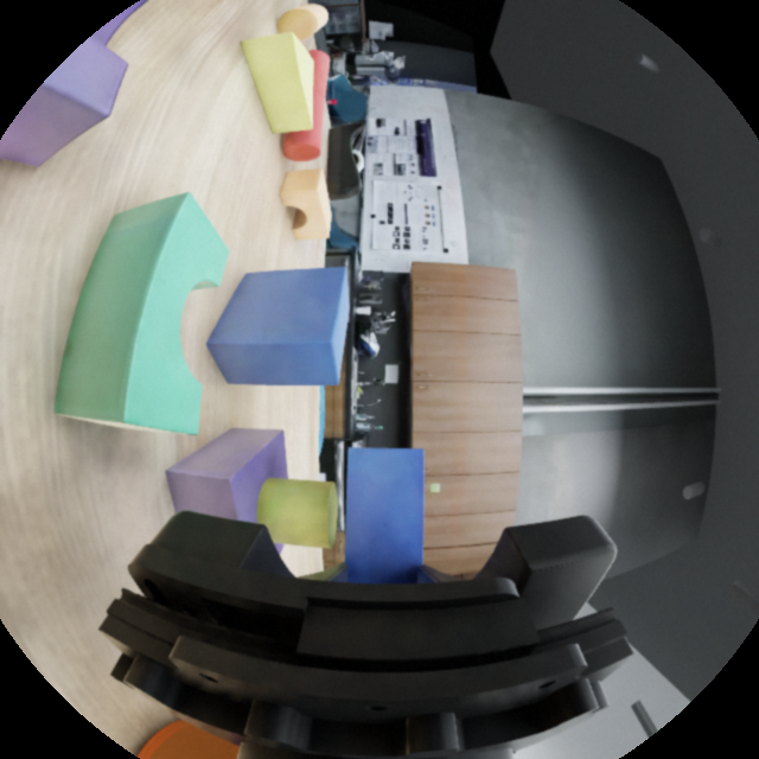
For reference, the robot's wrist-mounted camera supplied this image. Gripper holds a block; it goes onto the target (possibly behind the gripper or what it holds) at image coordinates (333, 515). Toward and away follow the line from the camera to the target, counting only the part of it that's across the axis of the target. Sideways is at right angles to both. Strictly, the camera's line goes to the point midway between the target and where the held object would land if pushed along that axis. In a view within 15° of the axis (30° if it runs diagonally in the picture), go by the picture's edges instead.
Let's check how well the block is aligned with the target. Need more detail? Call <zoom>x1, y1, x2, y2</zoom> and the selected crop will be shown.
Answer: <zoom>260, 400, 460, 600</zoom>
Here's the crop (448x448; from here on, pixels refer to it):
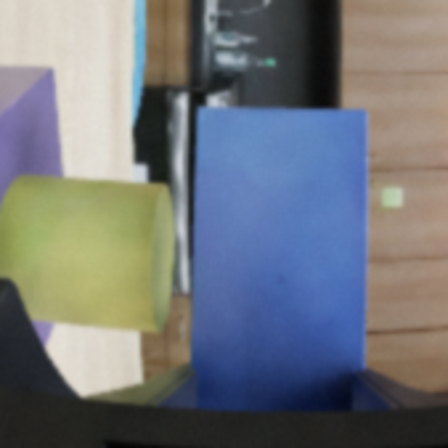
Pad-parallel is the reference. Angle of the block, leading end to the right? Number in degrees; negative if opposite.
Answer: -90
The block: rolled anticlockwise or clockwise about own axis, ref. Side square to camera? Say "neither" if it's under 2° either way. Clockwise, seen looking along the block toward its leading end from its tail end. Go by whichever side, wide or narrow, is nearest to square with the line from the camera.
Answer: Anticlockwise
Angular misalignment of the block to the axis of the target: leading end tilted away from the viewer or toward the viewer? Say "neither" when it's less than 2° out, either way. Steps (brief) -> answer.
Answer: If it were straight, the block would be seen about 85° from end-on
It's seen about 85° from end-on
Its tail end leans 85 - 85 = 0°
=> neither
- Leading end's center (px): (208, 261)
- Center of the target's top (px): (164, 257)
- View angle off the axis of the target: 81°
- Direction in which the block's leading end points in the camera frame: [-1.00, -0.01, 0.02]
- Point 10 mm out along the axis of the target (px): (204, 259)
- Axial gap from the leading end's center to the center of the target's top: 10.1 mm
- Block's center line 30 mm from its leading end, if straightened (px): (323, 262)
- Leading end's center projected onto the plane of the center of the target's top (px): (169, 259)
